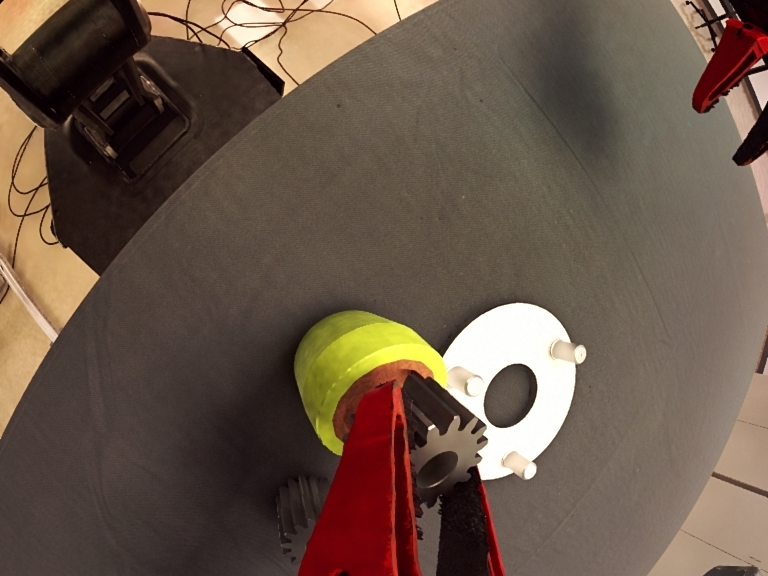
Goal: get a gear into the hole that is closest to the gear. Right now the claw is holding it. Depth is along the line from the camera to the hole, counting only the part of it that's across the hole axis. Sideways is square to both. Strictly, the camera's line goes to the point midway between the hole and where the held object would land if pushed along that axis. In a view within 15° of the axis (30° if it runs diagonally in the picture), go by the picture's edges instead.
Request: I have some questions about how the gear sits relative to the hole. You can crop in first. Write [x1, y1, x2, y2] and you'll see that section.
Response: [230, 240, 530, 540]
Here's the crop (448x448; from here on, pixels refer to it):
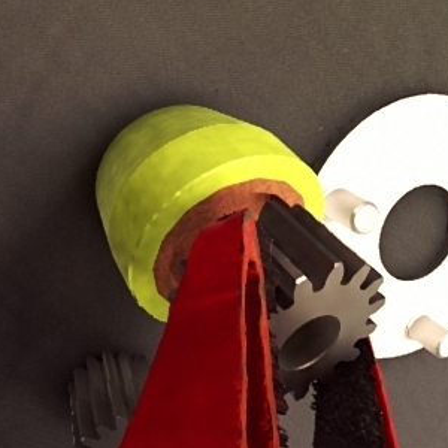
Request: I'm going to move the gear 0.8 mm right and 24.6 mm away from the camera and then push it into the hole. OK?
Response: No. Swing the gear's rear end 2° left and 5° away from the camera, pivoting on its leading end. Then make that move, and push it straight in.
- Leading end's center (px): (250, 275)
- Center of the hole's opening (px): (234, 249)
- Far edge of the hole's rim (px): (258, 281)
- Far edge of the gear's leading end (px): (280, 314)
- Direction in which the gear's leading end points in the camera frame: [-0.47, -0.32, 0.83]
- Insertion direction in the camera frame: [-0.47, -0.40, 0.79]
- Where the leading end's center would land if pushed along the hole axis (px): (199, 207)
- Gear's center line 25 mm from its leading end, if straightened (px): (308, 349)
